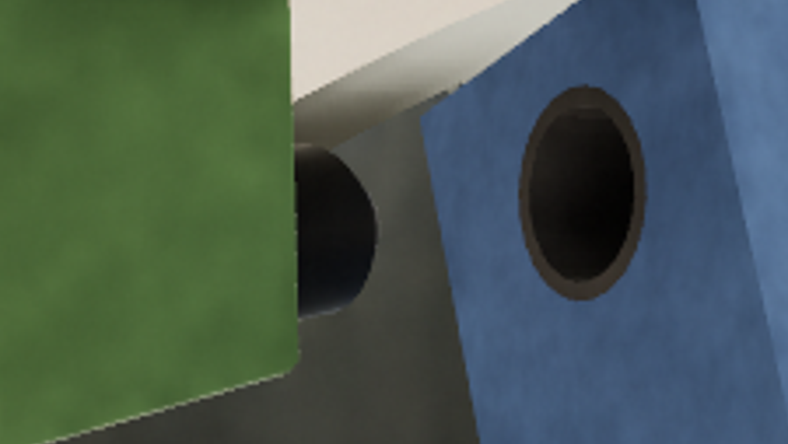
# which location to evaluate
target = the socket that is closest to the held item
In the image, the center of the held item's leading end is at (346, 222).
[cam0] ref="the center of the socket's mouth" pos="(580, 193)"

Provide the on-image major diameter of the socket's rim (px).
178 px
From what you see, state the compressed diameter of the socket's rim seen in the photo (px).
105 px
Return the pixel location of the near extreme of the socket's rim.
(634, 194)
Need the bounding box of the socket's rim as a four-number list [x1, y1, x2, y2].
[529, 104, 634, 282]
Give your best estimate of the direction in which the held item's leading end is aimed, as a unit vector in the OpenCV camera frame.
[0.64, -0.17, 0.75]
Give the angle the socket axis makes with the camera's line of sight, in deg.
54 deg
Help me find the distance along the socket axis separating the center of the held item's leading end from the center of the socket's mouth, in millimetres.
16.3 mm
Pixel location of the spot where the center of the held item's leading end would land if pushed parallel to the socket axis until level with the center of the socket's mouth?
(549, 226)
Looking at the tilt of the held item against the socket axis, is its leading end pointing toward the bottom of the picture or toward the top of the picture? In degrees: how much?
Up, 8 deg
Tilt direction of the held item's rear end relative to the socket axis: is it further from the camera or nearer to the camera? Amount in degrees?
Nearer, 14 deg
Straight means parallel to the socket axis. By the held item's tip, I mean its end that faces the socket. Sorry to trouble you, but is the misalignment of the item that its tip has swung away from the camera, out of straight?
Yes
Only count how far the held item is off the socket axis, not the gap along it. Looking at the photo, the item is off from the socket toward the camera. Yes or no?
No
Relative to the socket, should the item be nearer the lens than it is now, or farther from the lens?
Nearer
